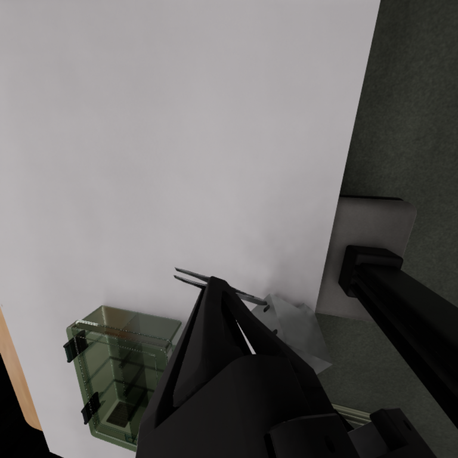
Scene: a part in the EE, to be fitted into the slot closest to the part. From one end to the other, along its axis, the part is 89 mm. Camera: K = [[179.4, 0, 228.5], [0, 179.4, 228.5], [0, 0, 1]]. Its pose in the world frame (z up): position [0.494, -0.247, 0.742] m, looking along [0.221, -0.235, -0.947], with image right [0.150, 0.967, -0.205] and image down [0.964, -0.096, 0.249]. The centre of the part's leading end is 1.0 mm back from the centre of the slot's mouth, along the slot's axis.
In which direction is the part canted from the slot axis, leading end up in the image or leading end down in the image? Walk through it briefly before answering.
Leading end at [266, 304]
50 mm back along its center line: [220, 288]
If it were straight, that would be at [220, 280]
The difference has a component of 6.9 px down in the image
At about 1.32 px/mm, that's 6.9 / 1.32 = 5.2 mm
Its tail end leans asin(5.2 / 50) = 6° that way, so its leading end points up in the image
Final answer: up
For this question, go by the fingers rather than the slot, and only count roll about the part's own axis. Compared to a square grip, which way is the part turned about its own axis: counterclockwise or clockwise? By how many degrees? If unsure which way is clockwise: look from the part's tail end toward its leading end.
Unclear from this view: probably between 26 degrees clockwise and 14 degrees counterclockwise. I'd look again from closer, or from another side.
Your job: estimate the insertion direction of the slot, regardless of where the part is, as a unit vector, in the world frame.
[0.67, 0.67, -0.32]
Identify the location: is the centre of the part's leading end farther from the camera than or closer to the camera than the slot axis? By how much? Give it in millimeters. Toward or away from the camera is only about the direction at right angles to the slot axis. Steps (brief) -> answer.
Leading end at [266, 304], slot at [266, 308]
Gap along the axis ≈ 1.0 mm
Pushed straight in, it lands at [267, 304]
Its miss has a component of 0.6 px farther from the camera
Scale that way ≈ 0.74 px/mm
Offset = 0.6 / 0.74 = 0.8 mm
Final answer: farther, 0.8 mm
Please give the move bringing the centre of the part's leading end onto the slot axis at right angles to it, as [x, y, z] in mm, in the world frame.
[2.2, -1.0, 2.5]
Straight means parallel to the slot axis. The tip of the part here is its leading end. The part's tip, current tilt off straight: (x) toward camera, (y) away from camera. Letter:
y
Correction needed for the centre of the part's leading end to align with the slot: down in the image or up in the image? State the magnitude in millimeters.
down, 3.4 mm
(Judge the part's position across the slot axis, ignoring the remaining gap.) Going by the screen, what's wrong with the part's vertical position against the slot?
It's high
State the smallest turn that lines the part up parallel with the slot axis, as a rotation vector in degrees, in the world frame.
[6, -7, -1]
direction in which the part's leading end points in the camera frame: [0.80, 0.42, 0.42]
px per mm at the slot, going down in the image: 1.2
